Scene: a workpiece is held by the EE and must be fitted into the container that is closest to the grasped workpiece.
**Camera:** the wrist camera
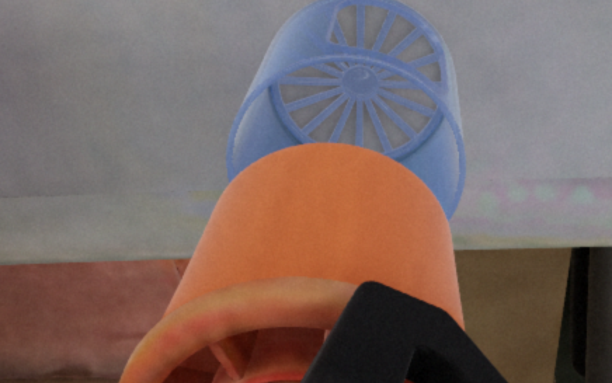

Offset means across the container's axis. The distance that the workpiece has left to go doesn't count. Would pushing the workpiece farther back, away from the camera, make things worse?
Yes
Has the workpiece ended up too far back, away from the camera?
Yes
